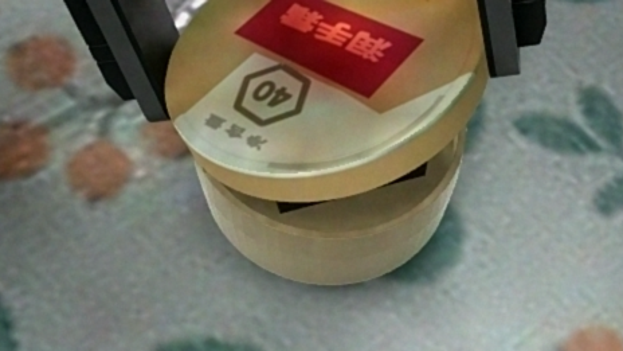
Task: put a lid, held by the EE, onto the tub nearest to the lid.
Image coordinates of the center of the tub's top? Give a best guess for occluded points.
(329, 116)

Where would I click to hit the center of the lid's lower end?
(333, 79)

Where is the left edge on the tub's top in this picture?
(185, 108)

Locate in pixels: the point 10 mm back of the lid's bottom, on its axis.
(321, 45)

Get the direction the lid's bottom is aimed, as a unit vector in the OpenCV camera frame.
[0.18, 0.50, 0.85]

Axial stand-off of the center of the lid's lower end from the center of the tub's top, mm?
13 mm

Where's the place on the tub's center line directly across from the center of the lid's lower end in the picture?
(330, 81)

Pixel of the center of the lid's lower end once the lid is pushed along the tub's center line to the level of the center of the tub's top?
(332, 114)

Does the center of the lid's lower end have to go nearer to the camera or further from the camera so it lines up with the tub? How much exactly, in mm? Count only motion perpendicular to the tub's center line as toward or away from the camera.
1 mm nearer

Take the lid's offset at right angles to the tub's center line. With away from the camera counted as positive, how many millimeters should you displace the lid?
-1 mm

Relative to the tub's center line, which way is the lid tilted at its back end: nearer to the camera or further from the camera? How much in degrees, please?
10° further

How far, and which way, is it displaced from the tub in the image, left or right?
1 mm right
